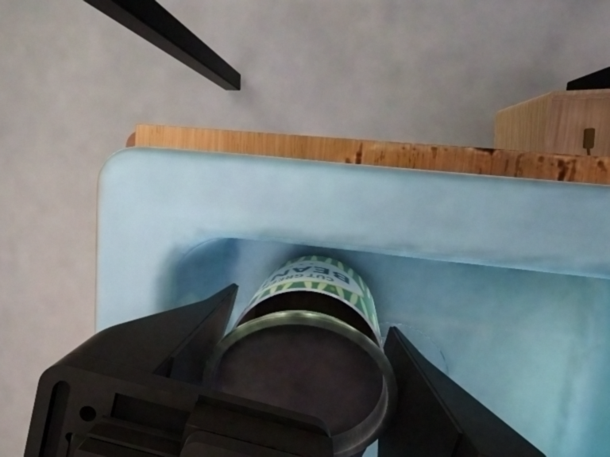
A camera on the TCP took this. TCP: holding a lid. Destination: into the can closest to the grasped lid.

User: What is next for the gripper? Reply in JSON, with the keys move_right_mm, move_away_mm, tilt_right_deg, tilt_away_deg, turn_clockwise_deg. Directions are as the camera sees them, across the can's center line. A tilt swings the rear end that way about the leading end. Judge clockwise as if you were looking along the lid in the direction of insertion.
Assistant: {"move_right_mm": 0.2, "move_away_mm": 1.1, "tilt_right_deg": -4, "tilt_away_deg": -14, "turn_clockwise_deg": 0}
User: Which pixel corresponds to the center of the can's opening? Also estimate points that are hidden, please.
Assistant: [303, 365]
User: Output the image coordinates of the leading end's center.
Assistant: [300, 376]
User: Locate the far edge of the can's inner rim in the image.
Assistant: [289, 434]
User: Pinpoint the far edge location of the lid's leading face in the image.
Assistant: [287, 432]
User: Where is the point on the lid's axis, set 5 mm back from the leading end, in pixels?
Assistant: [299, 387]
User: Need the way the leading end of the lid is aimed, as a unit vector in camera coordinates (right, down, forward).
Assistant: [0.07, -0.40, 0.91]
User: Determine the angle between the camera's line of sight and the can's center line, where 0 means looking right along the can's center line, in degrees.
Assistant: 28
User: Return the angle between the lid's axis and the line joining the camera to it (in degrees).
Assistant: 44
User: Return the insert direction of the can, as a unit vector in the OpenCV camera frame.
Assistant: [0.10, -0.15, 0.98]
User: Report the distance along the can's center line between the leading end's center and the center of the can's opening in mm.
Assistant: 10.3 mm
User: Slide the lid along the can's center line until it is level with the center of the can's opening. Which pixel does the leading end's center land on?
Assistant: [303, 363]
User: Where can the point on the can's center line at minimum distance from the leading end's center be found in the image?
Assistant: [300, 379]
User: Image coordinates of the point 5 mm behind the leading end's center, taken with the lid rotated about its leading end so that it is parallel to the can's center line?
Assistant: [299, 384]
